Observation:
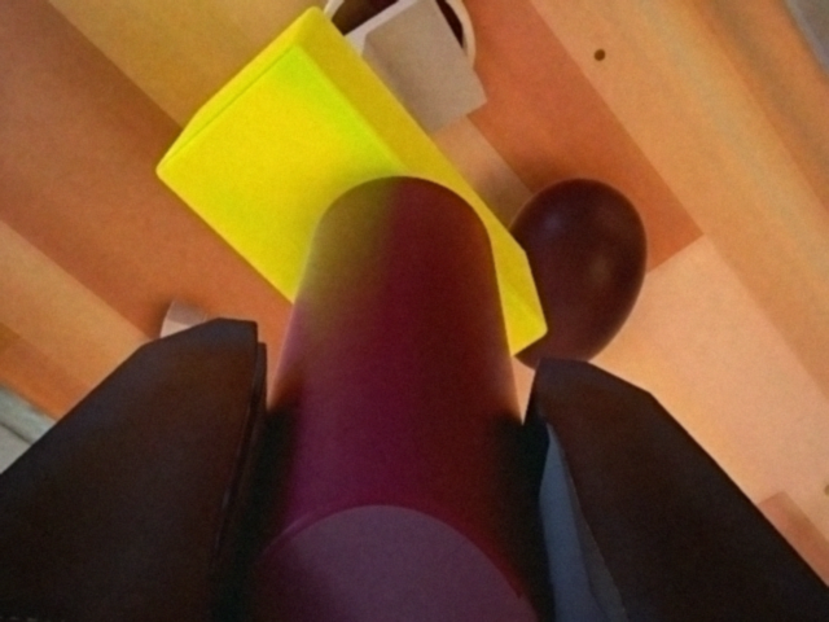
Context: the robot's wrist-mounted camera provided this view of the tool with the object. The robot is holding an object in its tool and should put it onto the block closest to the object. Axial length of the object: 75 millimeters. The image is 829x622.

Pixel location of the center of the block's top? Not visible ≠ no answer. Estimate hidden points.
(363, 258)
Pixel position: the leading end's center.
(400, 259)
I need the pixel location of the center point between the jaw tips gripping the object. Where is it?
(394, 436)
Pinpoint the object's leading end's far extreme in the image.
(396, 336)
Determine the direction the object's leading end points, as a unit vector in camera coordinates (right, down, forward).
[0.01, -0.52, 0.85]
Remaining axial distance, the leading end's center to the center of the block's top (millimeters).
3.4 mm
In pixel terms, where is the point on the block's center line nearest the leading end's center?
(362, 269)
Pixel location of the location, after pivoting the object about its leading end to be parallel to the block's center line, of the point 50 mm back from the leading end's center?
(400, 508)
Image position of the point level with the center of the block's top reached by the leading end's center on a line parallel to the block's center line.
(400, 249)
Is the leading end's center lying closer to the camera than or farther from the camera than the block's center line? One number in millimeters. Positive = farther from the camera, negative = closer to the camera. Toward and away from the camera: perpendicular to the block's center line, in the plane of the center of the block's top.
-1.9
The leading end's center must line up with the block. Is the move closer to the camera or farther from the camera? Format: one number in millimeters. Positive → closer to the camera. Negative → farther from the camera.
-1.9
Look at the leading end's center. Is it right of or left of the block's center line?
Right
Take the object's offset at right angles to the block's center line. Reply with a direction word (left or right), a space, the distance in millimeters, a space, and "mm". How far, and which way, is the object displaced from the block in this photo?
right 5.6 mm
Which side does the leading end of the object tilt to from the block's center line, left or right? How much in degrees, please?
Right, 1 deg
